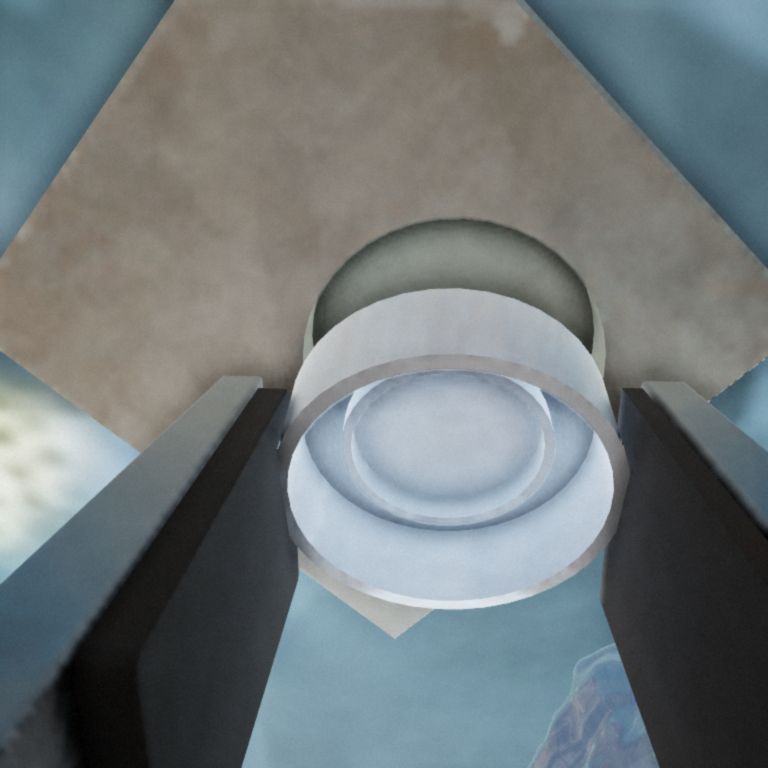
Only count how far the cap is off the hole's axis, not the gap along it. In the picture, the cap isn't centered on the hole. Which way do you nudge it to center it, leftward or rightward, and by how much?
Rightward, 0.8 mm

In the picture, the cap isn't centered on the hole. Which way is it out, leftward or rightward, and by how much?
Leftward, 0.8 mm

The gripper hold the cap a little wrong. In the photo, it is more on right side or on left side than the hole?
Left side

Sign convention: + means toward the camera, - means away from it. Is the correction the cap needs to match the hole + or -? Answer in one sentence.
The correction is +.

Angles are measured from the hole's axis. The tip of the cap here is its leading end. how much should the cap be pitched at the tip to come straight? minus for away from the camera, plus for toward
-10°
